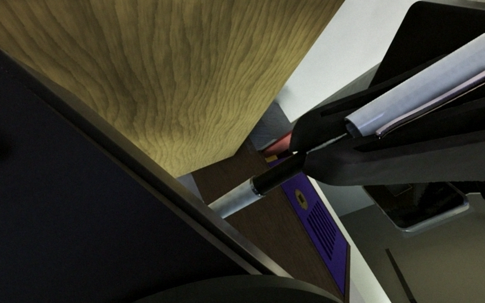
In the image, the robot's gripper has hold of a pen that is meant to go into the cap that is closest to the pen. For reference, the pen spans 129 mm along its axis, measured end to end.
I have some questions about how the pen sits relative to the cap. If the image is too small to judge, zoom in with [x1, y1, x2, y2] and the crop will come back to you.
[270, 100, 390, 220]
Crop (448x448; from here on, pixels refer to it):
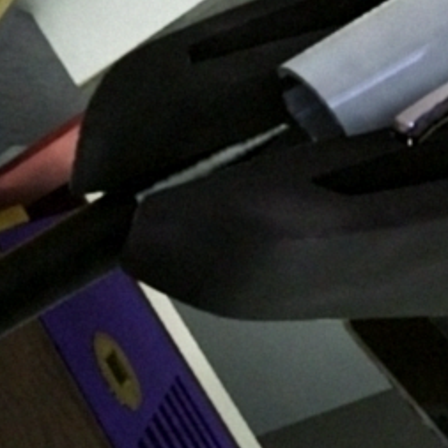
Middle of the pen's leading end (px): (288, 125)
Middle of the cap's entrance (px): (310, 112)
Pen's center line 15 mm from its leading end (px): (129, 219)
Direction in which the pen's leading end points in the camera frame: [0.69, -0.53, -0.49]
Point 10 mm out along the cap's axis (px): (197, 178)
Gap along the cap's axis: 2.1 mm
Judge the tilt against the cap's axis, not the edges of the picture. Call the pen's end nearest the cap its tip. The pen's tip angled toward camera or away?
toward
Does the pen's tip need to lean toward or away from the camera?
It needs to lean away from the camera.
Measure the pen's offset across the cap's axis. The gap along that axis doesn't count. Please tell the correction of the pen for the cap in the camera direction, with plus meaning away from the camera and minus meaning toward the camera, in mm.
+0.7 mm
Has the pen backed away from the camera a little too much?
No
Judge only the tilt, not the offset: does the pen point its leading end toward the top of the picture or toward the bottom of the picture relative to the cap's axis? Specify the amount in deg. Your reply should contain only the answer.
1 degree up
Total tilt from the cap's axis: 15 degrees
